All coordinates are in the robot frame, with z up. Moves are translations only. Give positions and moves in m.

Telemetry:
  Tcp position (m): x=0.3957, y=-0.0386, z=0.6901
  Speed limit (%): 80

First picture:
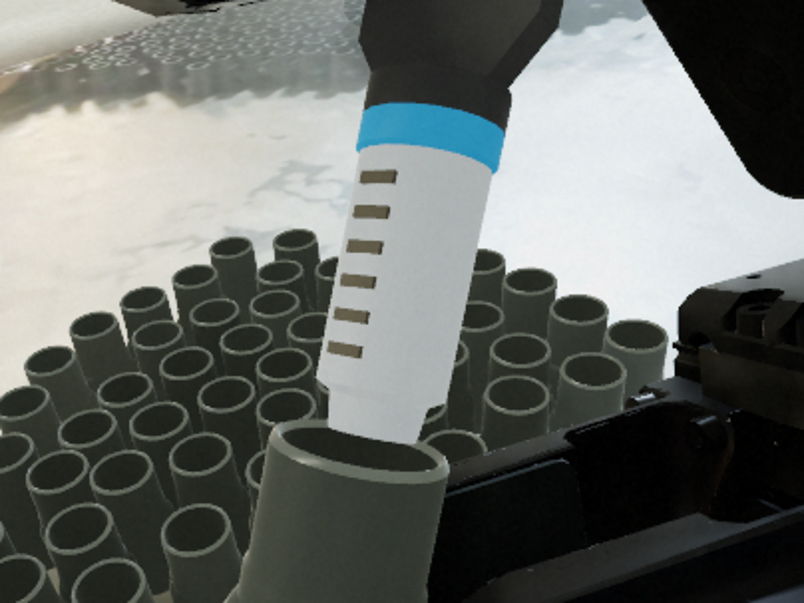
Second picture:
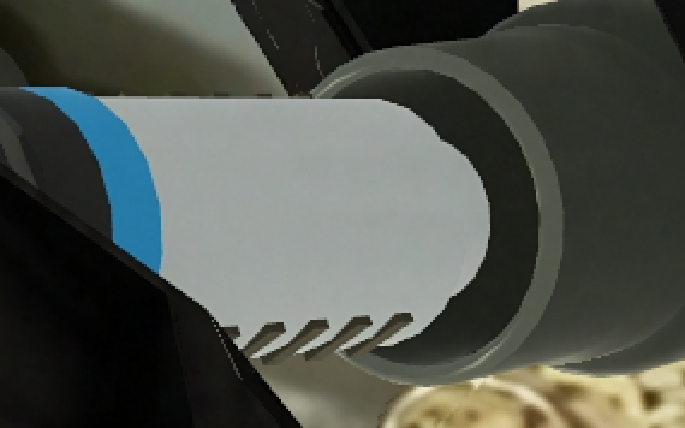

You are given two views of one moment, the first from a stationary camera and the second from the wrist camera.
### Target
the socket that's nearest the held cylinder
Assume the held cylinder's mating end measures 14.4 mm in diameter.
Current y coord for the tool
-0.0386

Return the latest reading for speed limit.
80%
